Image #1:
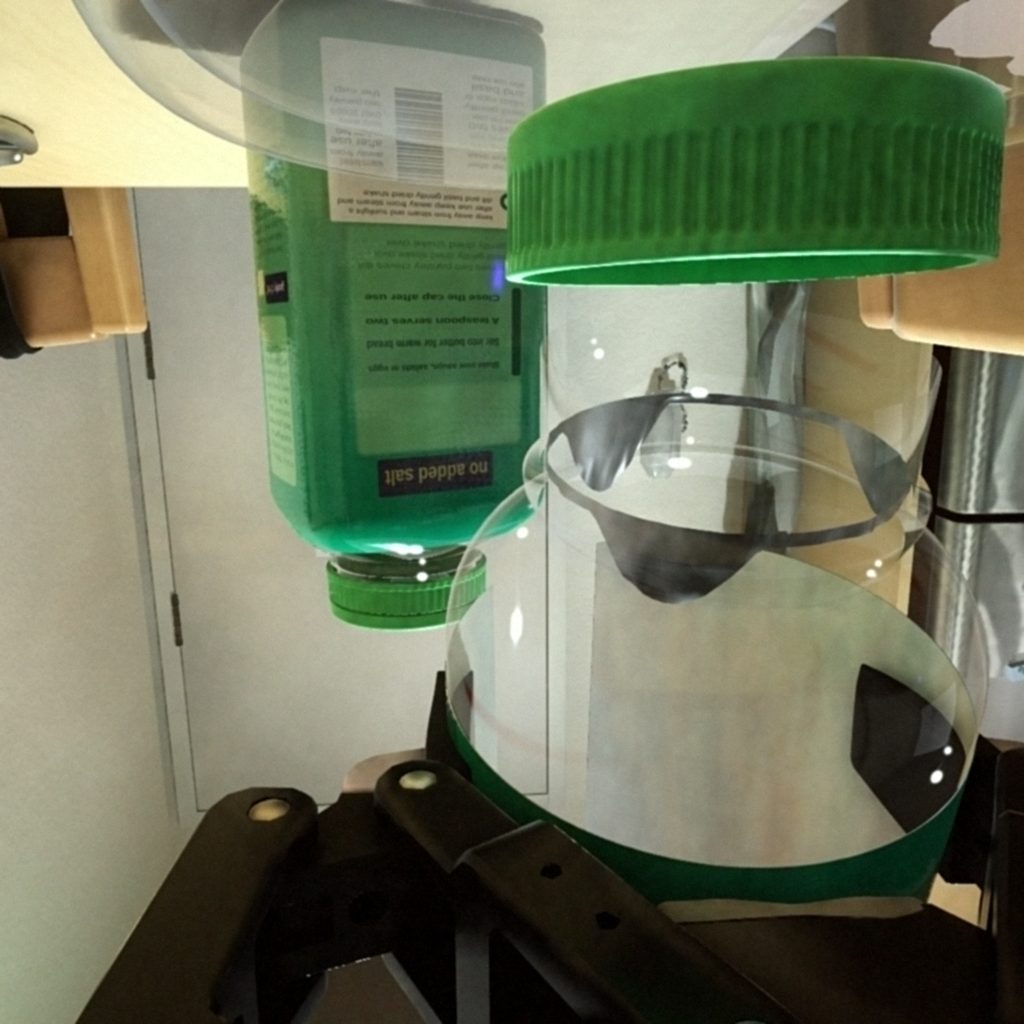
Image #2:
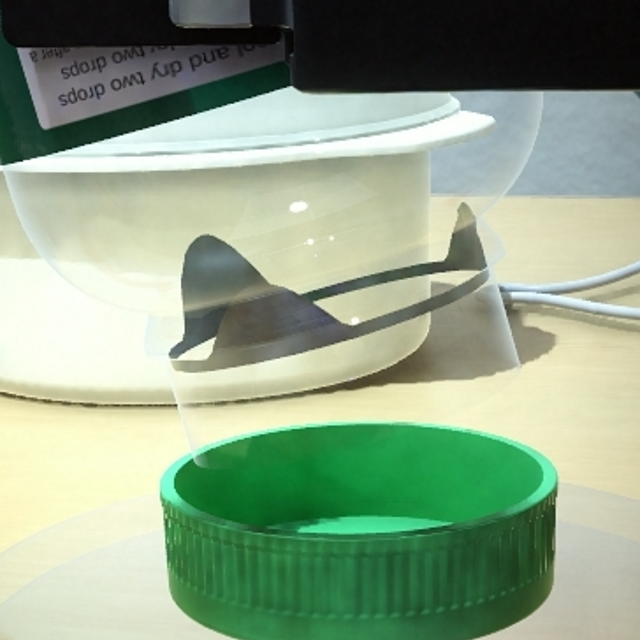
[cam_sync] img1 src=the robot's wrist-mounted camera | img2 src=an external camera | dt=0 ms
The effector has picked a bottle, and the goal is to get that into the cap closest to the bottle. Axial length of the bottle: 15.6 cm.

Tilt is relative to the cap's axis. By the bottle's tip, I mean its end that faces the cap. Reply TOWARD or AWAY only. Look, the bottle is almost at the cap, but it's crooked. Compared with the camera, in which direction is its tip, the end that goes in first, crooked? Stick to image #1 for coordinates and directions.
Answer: TOWARD
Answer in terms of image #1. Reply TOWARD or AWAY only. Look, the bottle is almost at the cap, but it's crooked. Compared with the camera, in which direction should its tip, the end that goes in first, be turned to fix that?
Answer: AWAY
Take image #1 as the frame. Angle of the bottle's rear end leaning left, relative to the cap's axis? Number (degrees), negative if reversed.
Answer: 4
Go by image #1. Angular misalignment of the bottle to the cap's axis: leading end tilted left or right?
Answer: Right
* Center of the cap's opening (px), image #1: (734, 269)
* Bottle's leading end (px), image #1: (731, 348)
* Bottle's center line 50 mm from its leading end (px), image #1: (697, 656)
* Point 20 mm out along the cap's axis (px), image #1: (727, 423)
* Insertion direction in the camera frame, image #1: [-0.01, -0.98, -0.22]
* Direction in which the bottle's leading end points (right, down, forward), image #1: [-0.01, -0.89, -0.46]
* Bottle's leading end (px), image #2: (355, 412)
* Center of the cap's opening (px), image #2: (356, 477)
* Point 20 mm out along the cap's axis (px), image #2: (352, 347)
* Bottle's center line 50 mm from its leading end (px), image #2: (261, 89)
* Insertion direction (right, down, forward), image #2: [0.05, 0.97, 0.22]
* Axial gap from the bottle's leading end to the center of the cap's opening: 10.1 mm
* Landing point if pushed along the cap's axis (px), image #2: (358, 477)
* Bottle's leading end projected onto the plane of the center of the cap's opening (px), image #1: (735, 269)
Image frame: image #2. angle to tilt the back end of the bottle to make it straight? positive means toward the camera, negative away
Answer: +4°
